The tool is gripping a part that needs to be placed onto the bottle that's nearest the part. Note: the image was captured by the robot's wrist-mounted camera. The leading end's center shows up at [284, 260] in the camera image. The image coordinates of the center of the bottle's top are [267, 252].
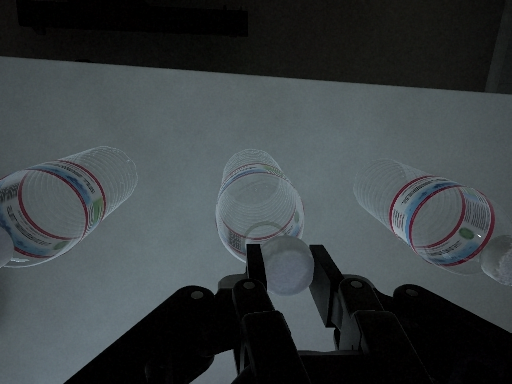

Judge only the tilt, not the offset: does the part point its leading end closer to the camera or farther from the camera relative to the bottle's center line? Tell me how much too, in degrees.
Closer, 2°
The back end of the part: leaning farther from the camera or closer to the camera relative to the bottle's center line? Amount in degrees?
Farther, 2°
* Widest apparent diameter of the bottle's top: 41 px
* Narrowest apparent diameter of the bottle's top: 37 px
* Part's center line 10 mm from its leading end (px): [286, 270]
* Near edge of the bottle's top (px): [262, 233]
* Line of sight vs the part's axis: 30°
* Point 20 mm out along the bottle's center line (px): [271, 270]
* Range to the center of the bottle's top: 18.2 cm
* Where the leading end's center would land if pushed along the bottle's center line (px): [280, 247]
